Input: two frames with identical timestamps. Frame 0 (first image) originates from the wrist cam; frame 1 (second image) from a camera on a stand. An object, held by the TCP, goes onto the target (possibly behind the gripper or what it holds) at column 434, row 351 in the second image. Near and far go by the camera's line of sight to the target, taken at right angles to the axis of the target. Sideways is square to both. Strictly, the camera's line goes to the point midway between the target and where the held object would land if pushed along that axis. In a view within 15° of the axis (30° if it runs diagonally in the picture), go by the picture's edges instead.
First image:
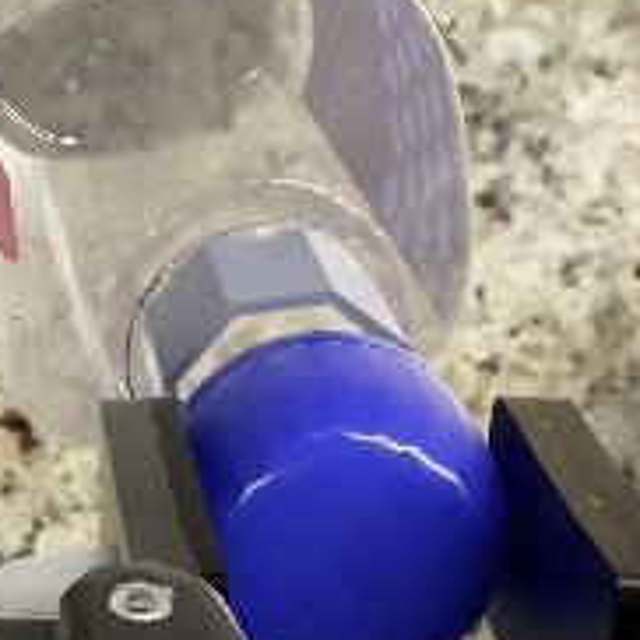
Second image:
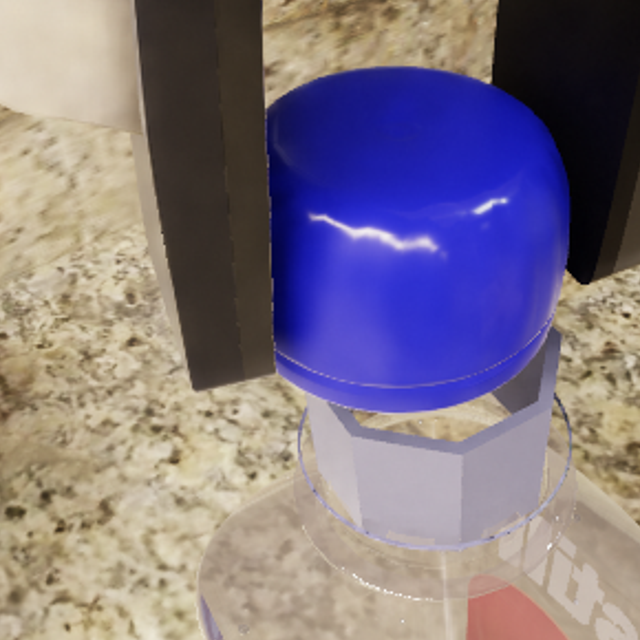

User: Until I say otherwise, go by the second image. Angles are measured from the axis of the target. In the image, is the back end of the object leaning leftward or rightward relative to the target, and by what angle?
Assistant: Rightward, 2°
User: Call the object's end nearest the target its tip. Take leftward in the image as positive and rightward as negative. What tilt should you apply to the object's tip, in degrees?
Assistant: -2°
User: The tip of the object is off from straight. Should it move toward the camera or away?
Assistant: toward
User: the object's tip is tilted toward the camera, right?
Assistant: no
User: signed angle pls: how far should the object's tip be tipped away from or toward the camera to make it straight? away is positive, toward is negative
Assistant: -2°
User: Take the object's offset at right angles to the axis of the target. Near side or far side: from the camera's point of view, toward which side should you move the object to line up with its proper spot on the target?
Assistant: Near side
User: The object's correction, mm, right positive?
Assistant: 3.7 mm
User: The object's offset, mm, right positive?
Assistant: -3.7 mm
